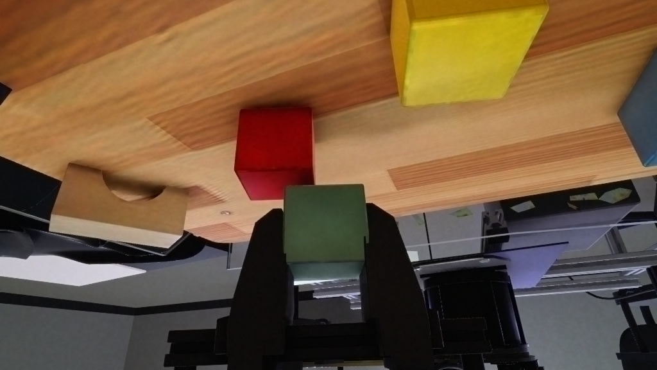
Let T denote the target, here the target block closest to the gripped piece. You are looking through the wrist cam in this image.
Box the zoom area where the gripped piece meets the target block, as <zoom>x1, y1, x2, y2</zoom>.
<zoom>170, 50, 490, 370</zoom>
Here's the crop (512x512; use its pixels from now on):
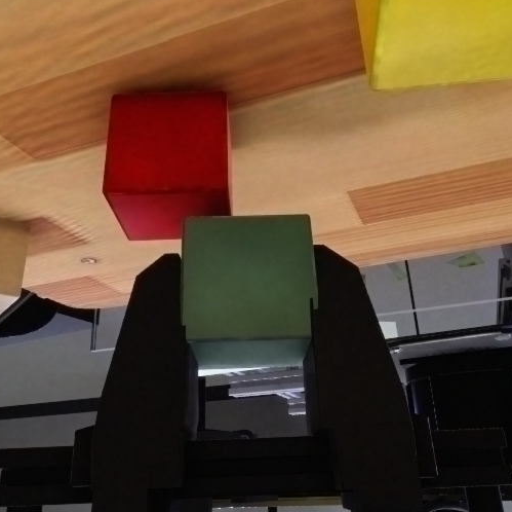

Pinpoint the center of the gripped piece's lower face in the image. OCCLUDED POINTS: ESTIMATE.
[245, 240]

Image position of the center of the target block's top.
[173, 218]

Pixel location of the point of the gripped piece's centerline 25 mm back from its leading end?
[249, 340]

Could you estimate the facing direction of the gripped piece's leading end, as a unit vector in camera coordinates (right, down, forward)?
[-0.04, -0.89, 0.45]

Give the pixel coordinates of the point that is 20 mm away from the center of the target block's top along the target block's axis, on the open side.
[170, 292]

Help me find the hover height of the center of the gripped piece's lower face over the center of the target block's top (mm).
8.0 mm

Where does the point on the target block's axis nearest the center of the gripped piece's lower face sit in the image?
[172, 247]

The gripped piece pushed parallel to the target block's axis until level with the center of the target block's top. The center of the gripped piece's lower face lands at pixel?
[245, 211]

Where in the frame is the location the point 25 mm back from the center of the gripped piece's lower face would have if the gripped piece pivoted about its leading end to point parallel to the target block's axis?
[248, 341]

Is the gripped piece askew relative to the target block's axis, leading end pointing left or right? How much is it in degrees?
Left, 0.4°

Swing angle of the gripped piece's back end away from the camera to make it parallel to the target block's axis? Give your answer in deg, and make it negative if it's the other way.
+0.6

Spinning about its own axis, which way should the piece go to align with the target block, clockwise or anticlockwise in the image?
It should go anticlockwise.

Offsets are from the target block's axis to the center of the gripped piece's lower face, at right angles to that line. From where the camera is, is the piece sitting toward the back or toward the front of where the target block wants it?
front
